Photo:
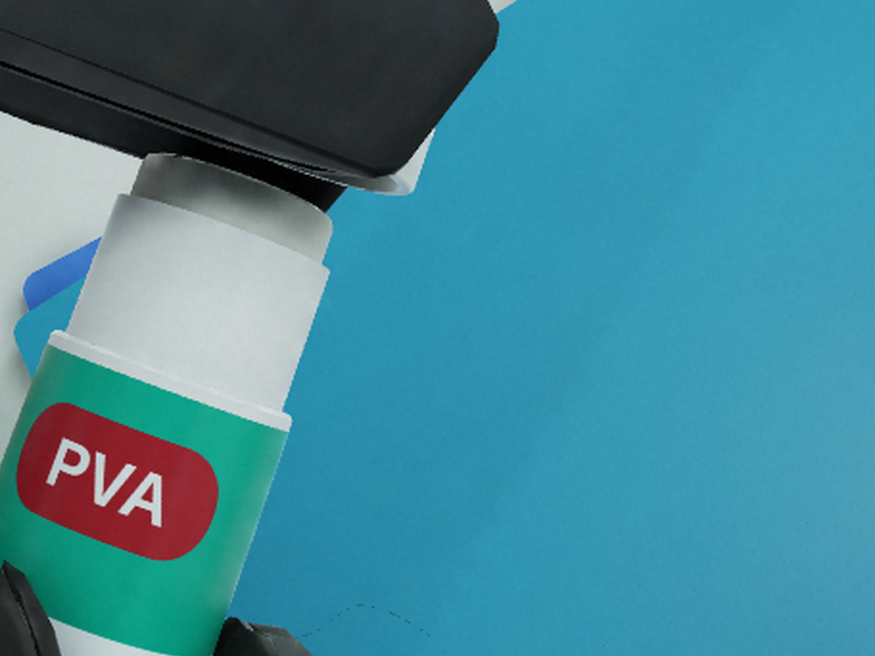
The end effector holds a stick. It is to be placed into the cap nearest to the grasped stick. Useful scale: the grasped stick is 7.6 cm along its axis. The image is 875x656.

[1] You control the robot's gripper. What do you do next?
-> Move the stick 3 mm to the right and 1 mm nearer to the camera. Then slide it straight in.
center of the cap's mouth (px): [291, 150]
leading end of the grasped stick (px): [240, 185]
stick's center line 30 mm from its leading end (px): [102, 566]
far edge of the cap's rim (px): [285, 165]
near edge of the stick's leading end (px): [244, 172]
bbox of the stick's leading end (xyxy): [146, 148, 336, 221]
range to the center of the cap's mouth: 11.3 cm
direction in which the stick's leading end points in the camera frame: [0.34, -0.92, 0.19]
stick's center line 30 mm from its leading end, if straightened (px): [100, 565]
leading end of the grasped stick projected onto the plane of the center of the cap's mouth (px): [257, 139]
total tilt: 0 degrees
